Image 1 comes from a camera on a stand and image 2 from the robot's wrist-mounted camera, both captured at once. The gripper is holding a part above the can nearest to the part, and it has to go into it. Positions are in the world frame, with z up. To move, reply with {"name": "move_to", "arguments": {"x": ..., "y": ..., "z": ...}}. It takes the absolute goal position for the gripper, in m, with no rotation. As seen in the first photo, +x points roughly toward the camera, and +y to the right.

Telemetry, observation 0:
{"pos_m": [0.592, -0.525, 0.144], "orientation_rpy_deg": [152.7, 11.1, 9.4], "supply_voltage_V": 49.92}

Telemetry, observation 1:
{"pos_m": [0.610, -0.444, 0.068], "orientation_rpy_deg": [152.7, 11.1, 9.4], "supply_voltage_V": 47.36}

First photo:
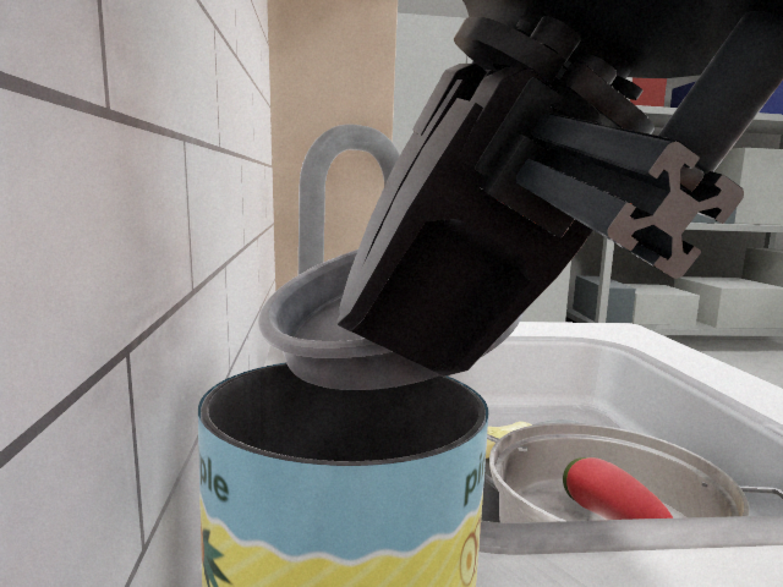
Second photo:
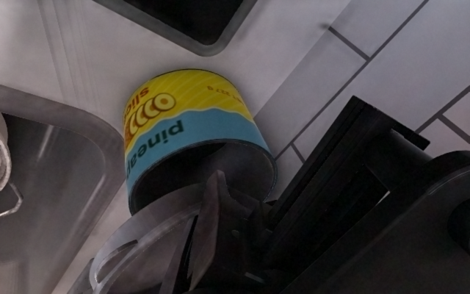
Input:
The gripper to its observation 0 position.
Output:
{"name": "move_to", "arguments": {"x": 0.592, "y": -0.525, "z": 0.144}}
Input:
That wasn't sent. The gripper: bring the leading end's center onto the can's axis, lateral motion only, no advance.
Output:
{"name": "move_to", "arguments": {"x": 0.624, "y": -0.456, "z": 0.068}}
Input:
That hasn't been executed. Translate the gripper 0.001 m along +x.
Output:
{"name": "move_to", "arguments": {"x": 0.611, "y": -0.444, "z": 0.068}}
